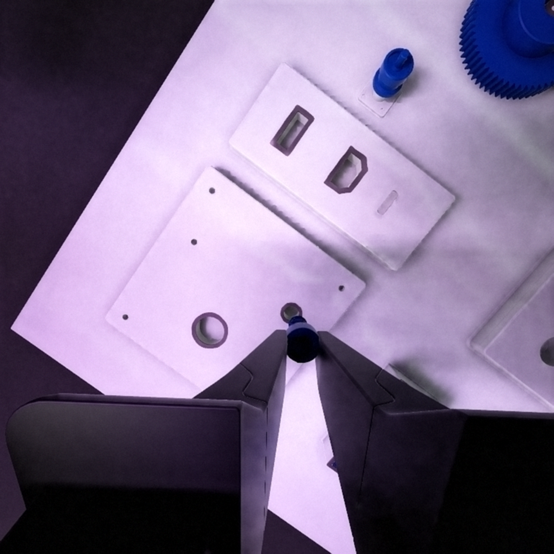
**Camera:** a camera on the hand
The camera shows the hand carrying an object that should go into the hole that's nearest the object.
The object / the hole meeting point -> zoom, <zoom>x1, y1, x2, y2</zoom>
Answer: <zoom>230, 270, 330, 370</zoom>
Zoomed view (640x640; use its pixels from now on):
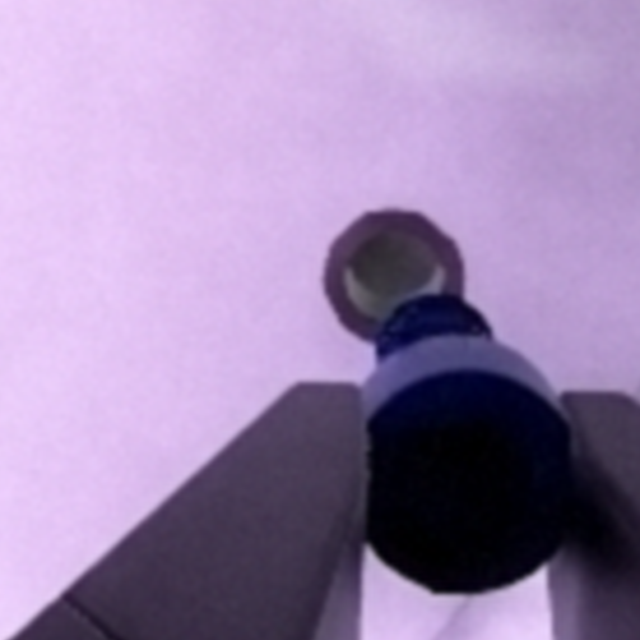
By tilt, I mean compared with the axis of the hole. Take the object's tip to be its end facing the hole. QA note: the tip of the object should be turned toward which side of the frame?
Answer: Right
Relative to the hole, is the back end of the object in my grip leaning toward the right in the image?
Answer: Yes
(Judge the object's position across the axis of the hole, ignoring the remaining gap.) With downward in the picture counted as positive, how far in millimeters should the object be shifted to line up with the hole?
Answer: +4.1 mm
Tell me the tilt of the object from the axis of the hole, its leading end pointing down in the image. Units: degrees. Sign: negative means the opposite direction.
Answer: 2
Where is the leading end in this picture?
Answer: (434, 348)
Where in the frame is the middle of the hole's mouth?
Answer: (394, 279)
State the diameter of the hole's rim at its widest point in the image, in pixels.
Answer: 98 px
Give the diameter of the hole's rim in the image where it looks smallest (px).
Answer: 95 px
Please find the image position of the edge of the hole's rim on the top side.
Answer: (394, 231)
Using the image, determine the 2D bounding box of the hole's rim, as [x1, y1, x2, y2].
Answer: [345, 232, 443, 327]
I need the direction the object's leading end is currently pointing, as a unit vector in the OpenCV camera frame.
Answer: [0.01, -0.10, 1.00]
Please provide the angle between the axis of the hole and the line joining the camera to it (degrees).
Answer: 15 deg
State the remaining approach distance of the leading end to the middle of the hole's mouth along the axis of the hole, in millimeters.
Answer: Hard to tell from nearly end-on: roughly 29 to 47 mm. A look from the side would settle it.
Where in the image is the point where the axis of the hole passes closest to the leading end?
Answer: (399, 404)
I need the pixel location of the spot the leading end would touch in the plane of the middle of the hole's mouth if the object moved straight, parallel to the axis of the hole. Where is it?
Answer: (421, 235)
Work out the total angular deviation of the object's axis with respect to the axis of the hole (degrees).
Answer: 2 deg
